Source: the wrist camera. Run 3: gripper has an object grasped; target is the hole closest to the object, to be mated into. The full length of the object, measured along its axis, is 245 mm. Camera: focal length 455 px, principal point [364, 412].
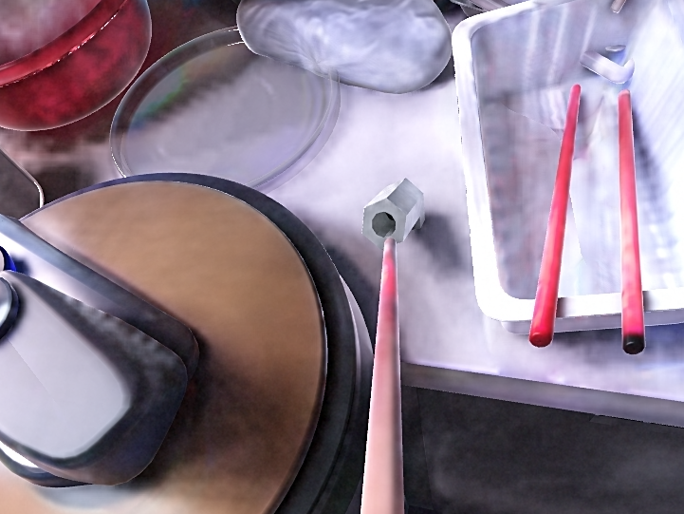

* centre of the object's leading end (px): [390, 243]
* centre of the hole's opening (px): [383, 224]
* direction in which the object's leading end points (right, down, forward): [0.05, -0.62, 0.78]
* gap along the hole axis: 2.2 mm
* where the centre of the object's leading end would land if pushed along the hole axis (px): [391, 242]
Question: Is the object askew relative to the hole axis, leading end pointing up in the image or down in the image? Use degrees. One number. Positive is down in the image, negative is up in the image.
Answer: -1
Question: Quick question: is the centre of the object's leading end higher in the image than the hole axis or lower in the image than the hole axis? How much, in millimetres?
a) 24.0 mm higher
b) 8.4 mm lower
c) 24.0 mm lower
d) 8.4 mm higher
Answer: b
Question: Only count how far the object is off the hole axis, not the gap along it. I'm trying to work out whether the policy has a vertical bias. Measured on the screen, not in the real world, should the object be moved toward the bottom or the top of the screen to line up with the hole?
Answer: Top
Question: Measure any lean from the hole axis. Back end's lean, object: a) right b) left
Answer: a
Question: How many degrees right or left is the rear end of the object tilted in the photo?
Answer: 12° right.
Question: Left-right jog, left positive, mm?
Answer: 4.4 mm
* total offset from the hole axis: 9.5 mm
